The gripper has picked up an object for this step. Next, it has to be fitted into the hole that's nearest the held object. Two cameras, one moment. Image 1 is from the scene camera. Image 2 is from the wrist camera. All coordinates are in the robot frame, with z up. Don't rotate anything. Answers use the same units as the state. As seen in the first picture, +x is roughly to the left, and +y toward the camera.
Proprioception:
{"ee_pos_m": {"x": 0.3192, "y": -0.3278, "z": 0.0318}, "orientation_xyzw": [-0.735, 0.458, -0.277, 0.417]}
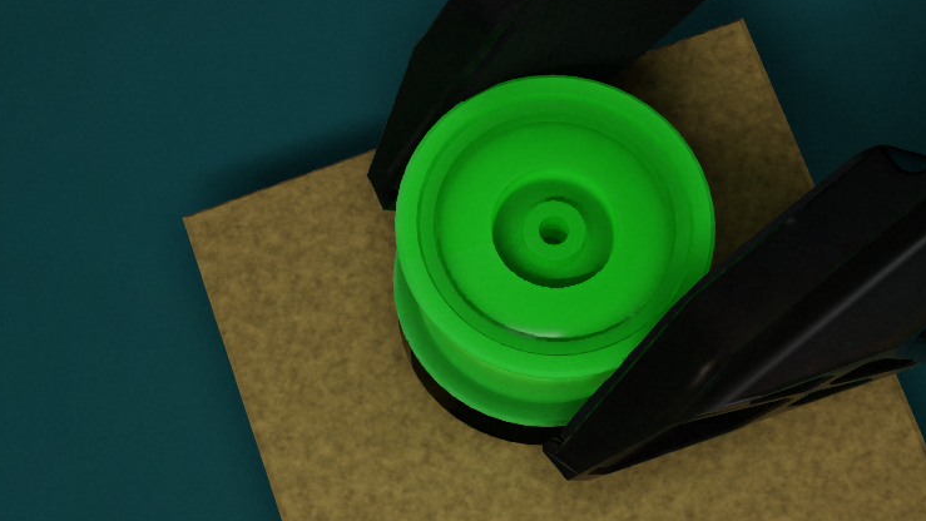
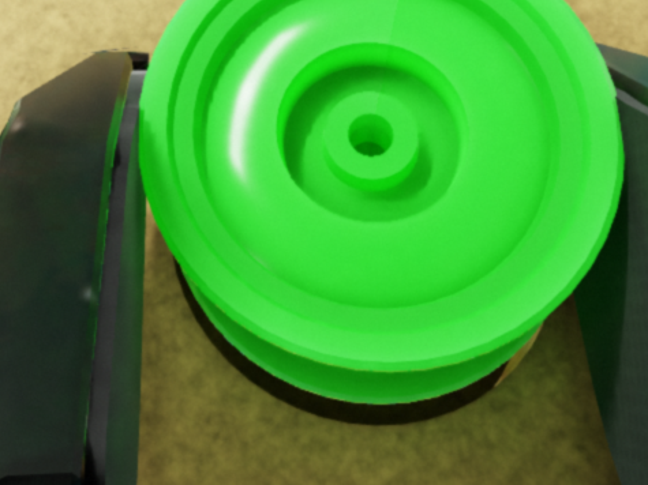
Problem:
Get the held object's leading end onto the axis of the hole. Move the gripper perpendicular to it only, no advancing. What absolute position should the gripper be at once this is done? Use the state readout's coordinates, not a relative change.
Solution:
{"x": 0.3193, "y": -0.3283, "z": 0.0318}

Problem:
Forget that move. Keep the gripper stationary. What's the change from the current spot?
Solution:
{"x": 0.0000, "y": 0.0000, "z": 0.0000}
